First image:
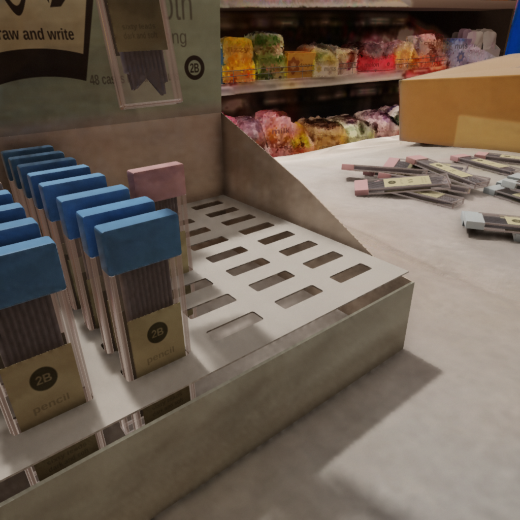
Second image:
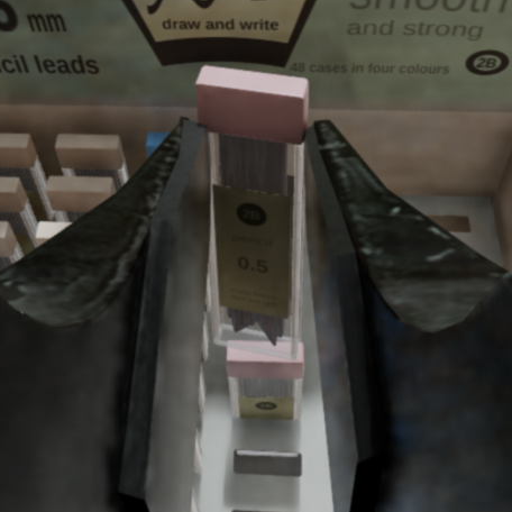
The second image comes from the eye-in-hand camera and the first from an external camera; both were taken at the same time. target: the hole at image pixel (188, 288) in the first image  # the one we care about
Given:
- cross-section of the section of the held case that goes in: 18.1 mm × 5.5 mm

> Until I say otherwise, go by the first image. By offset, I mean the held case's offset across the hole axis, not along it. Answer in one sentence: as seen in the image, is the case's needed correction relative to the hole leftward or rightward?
Its needed correction is rightward.
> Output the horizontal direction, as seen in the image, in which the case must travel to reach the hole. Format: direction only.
right
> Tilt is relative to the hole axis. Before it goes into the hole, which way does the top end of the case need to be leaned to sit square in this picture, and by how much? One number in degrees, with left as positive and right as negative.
-5°
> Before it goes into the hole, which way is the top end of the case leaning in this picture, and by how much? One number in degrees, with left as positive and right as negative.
5°
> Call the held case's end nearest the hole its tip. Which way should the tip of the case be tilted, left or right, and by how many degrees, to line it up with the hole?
Left, 5 degrees
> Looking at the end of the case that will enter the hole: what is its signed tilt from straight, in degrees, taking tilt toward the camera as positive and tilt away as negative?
11°
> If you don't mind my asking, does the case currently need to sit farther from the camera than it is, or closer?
closer
